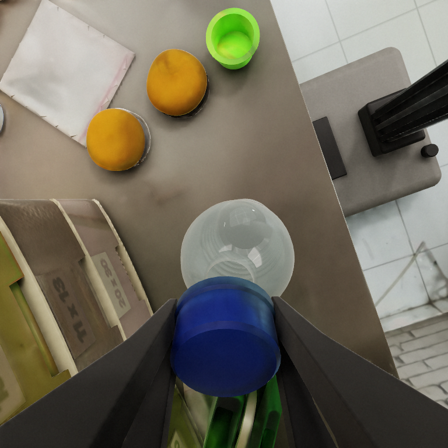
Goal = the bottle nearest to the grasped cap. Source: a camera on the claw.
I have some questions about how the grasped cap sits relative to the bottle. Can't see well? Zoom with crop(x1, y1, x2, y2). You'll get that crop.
crop(120, 230, 300, 410)
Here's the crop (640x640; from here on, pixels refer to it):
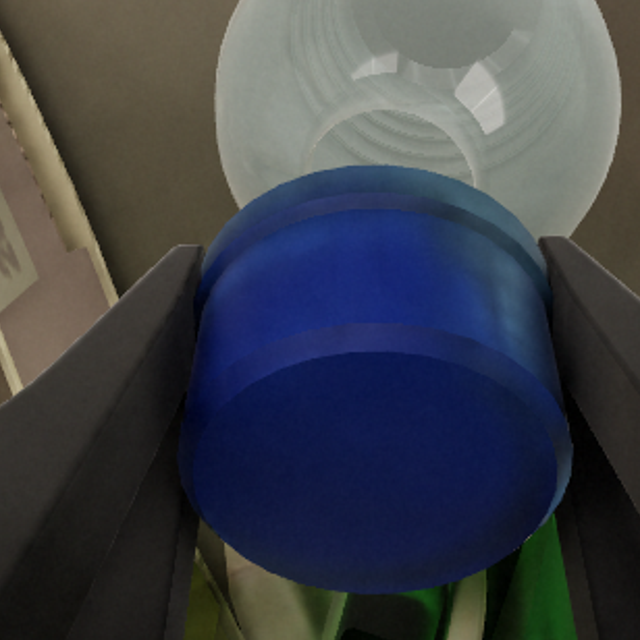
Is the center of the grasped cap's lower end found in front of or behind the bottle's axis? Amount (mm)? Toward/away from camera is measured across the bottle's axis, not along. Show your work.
Leading end at (373,306), bottle at (386,196)
Gap along the axis ≈ 51.4 mm
Pushed straight on, it lands at (406,170)
Its miss has a component of 29.8 px toward the viewer
Scale that way ≈ 6.6 px/mm
Offset = 29.8 / 6.6 = 4.5 mm
So: in front, 4.5 mm
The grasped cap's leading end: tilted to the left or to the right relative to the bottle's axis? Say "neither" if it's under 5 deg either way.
left
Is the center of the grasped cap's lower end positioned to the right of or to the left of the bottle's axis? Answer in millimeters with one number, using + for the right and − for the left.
1.8
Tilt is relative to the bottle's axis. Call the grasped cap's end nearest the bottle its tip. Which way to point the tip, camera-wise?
Away from the camera.
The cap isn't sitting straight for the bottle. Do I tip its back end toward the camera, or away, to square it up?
Toward
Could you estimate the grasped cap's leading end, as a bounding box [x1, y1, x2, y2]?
[197, 165, 551, 427]
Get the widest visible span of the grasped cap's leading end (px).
354 px
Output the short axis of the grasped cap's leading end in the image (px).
261 px
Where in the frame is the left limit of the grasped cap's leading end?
(197,280)
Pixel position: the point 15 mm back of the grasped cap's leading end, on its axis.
(374,432)
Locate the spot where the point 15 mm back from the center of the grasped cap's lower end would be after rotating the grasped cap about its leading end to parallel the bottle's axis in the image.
(357,373)
